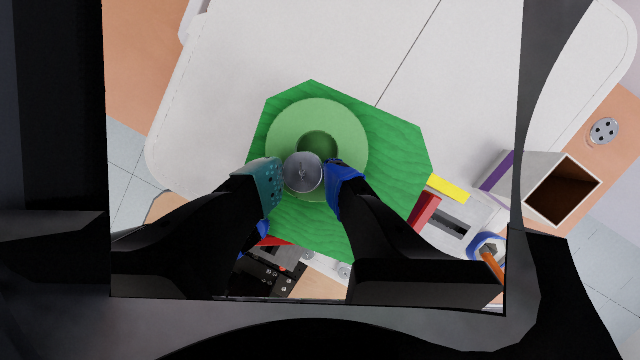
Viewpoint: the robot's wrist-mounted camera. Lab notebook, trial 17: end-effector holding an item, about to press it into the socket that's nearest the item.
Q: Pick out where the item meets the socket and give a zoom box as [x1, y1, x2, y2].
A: [250, 110, 370, 230]
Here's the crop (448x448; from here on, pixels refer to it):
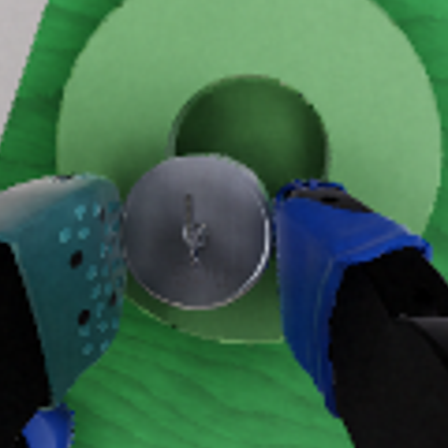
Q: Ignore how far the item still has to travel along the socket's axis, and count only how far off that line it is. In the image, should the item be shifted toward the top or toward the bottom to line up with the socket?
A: Toward the top
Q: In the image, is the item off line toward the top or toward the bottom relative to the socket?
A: Toward the bottom
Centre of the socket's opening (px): (248, 159)
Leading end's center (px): (205, 223)
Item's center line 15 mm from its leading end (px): (195, 235)
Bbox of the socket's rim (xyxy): [165, 74, 330, 240]
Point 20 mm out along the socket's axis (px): (243, 167)
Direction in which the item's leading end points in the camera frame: [0.03, -0.17, 0.98]
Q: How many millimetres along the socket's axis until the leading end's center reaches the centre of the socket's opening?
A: Unclear from nearly end-on: probably 0 to 10 mm. A side view would help.
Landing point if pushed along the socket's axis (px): (206, 221)
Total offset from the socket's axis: 13.3 mm
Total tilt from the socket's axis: 2°
